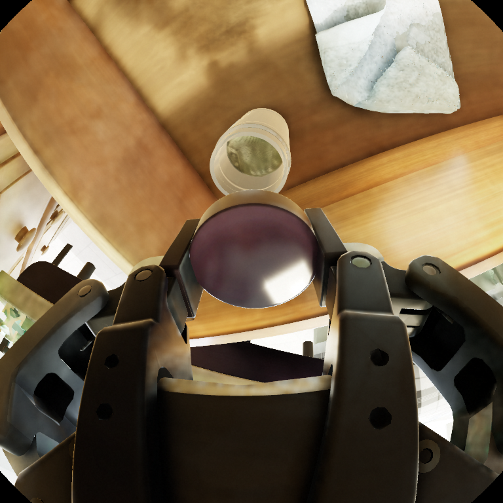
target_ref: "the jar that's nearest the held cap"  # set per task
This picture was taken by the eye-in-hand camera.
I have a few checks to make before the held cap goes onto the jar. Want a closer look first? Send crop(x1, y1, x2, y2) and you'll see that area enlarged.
crop(160, 70, 430, 340)
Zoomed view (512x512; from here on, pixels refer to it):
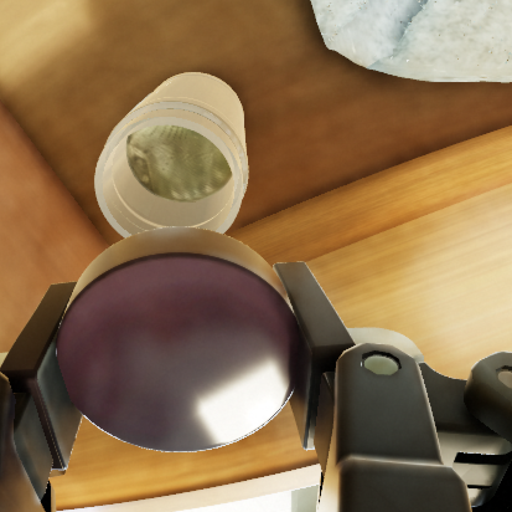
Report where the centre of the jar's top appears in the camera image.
(167, 189)
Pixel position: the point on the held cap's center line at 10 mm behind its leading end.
(179, 364)
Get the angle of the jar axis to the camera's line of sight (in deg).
23
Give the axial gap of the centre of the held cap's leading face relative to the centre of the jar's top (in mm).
40.0
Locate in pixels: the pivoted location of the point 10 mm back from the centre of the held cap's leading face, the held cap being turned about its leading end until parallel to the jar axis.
(173, 369)
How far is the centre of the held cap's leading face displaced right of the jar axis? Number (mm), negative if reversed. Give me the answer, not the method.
9.9
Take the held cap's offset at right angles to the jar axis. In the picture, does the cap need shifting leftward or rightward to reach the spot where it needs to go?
It needs shifting leftward.
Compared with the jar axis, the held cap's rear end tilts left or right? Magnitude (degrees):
4° right
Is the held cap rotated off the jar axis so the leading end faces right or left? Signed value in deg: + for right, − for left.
-4
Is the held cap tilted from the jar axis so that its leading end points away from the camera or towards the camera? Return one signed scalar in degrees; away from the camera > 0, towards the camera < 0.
8
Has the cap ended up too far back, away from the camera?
Yes
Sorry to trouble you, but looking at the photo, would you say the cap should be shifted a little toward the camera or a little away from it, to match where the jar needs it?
toward
